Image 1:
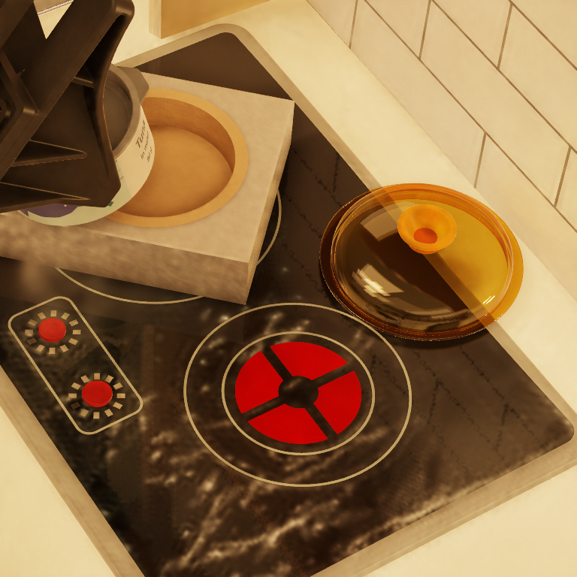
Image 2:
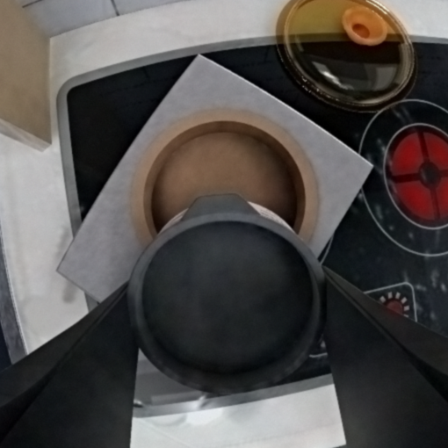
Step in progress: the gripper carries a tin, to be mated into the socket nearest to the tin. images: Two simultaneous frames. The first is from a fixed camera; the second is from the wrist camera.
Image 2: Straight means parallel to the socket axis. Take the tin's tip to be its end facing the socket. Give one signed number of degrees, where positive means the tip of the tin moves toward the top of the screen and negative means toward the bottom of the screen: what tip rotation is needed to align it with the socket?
-14

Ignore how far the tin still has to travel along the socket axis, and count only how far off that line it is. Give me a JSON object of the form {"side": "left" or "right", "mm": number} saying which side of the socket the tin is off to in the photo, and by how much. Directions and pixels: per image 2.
{"side": "right", "mm": 0.9}

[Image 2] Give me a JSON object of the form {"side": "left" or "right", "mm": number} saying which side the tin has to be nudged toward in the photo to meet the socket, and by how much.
{"side": "left", "mm": 0.9}

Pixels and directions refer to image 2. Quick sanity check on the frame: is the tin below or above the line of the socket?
Below
